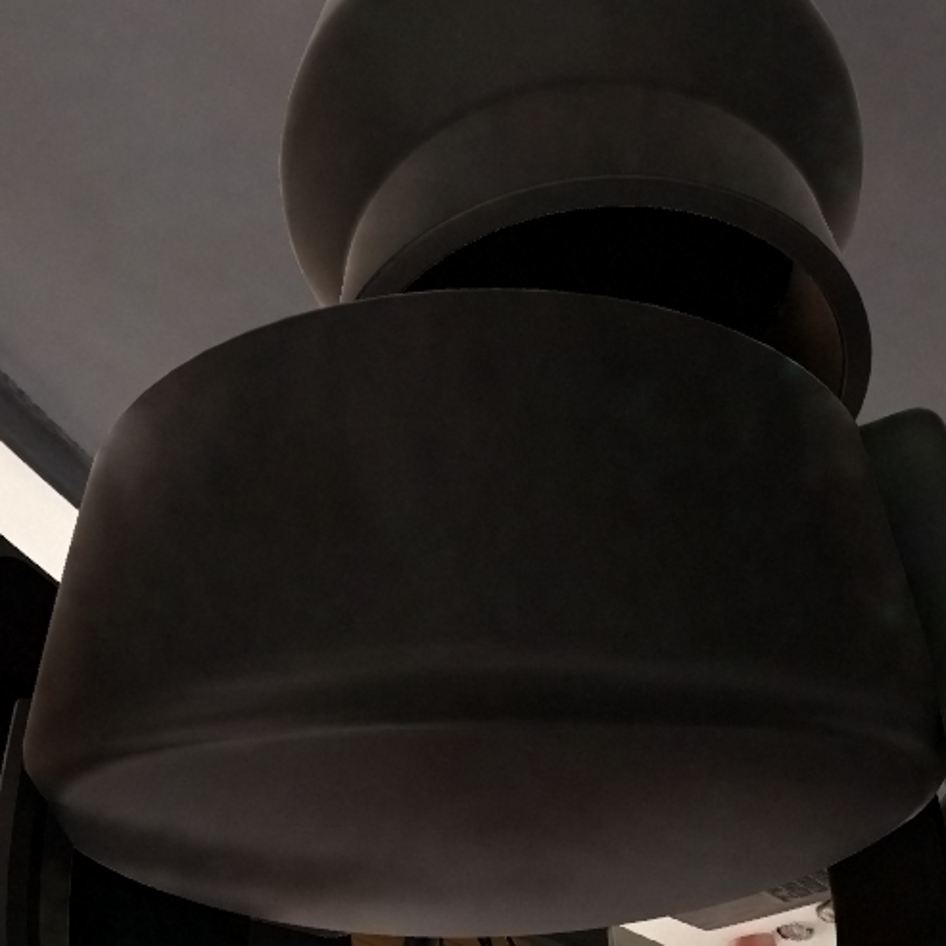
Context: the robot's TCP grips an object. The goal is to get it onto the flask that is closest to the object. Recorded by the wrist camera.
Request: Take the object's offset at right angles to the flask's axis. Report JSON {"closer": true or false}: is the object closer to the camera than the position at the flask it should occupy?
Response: {"closer": true}
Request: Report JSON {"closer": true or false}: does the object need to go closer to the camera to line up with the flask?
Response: {"closer": false}
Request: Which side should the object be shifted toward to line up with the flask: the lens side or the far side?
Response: the far side
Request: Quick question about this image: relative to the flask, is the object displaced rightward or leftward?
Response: It's displaced leftward.
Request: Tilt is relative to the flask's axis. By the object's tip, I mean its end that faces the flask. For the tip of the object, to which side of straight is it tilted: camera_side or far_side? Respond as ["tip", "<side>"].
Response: ["tip", "camera_side"]
